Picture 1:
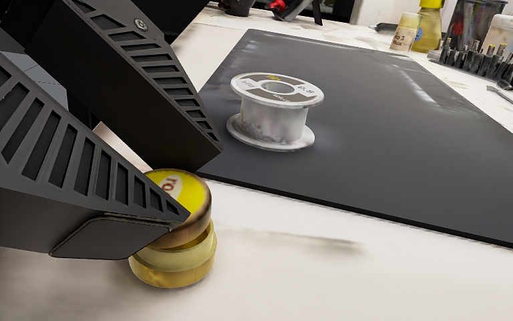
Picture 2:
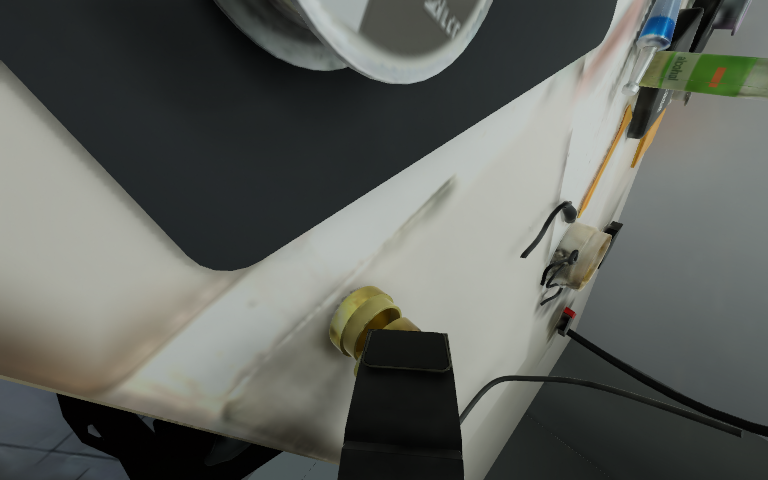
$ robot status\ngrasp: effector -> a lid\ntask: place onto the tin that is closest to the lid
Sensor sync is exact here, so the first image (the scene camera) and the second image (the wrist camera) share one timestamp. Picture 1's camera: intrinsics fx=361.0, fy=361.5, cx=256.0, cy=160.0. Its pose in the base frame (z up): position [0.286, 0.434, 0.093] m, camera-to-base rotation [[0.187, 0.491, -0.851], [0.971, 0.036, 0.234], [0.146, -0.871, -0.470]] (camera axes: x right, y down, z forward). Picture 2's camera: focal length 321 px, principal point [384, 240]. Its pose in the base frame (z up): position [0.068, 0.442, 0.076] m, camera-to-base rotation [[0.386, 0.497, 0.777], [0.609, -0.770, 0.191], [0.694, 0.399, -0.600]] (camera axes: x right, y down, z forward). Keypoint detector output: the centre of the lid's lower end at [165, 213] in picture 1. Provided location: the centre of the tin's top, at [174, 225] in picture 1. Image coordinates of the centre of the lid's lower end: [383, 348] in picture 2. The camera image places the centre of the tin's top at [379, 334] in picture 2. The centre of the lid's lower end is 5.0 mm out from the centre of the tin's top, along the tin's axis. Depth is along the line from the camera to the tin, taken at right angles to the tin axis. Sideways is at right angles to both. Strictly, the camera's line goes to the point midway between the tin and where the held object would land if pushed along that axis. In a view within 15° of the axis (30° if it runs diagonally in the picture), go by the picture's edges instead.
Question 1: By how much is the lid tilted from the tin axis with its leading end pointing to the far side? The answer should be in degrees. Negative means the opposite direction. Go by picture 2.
-7

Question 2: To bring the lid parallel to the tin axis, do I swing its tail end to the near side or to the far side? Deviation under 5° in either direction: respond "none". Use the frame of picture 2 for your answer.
Near side

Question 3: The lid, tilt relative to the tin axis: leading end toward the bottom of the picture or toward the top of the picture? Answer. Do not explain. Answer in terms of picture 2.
Up
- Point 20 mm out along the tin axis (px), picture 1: [177, 175]
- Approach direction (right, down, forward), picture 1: [-0.15, 0.87, 0.47]
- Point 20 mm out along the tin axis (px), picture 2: [416, 365]
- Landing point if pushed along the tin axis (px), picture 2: [374, 340]
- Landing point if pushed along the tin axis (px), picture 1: [165, 224]
